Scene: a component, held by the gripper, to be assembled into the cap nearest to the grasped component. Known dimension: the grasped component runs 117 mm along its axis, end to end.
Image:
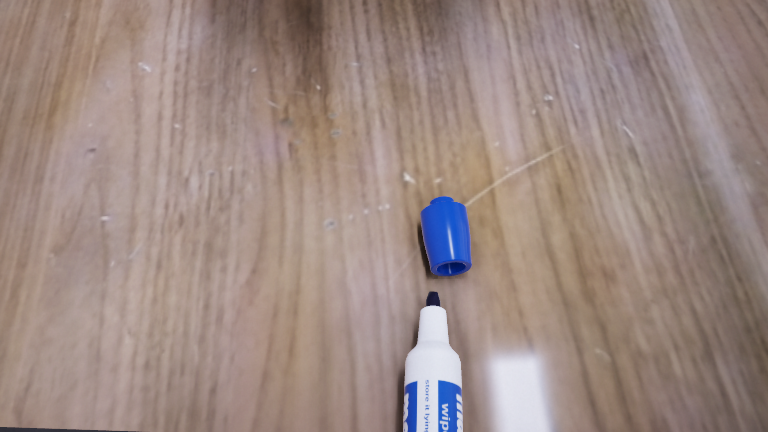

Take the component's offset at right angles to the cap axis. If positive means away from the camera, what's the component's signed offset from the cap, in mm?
-6 mm

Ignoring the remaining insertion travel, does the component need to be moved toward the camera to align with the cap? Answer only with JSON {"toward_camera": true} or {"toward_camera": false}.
{"toward_camera": false}

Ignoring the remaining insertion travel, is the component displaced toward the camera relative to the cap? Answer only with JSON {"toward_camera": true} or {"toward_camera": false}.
{"toward_camera": true}

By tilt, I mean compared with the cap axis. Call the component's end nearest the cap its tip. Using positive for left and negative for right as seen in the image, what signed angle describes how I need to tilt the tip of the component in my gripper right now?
6°

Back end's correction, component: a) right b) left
a

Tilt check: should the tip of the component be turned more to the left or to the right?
left

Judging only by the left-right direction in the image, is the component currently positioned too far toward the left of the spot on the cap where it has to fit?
Yes

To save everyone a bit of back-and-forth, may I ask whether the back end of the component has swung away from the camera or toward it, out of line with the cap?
Toward

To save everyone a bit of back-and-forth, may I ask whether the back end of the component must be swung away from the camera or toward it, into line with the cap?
Away

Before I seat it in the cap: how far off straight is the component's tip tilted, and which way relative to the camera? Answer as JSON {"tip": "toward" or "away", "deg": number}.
{"tip": "away", "deg": 9}
